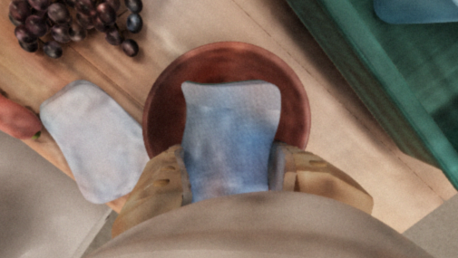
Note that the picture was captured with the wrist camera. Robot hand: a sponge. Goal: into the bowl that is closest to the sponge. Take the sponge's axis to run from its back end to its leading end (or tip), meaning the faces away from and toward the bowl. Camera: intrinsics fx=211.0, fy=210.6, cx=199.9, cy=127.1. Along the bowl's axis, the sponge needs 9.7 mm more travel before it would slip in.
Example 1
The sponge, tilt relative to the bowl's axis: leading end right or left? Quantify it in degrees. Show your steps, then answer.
Leading end at (225, 149)
30 mm back along its center line: (226, 165)
If it were straight, that would be at (227, 163)
The difference has a component of 0.9 px left
At about 1.38 px/mm, that's 0.9 / 1.38 = 0.7 mm
Its back end leans asin(0.7 / 30) = 1° that way, so its leading end points right
Answer: right, 1 degree

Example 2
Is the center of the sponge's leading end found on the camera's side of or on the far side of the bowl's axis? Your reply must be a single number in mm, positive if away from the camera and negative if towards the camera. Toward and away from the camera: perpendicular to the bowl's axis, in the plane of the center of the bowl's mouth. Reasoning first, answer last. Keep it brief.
Leading end at (225, 149), bowl at (223, 130)
Gap along the axis ≈ 9.7 mm
Pushed straight in, it lands at (225, 145)
Its miss has a component of 15.8 px away from the camera
Scale that way ≈ 1.06 px/mm
Offset = 15.8 / 1.06 = 14.9 mm
Answer: +14.9
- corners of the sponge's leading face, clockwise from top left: (184, 80), (272, 79), (261, 208), (188, 204)
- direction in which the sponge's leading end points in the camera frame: [0.09, -0.29, 0.95]
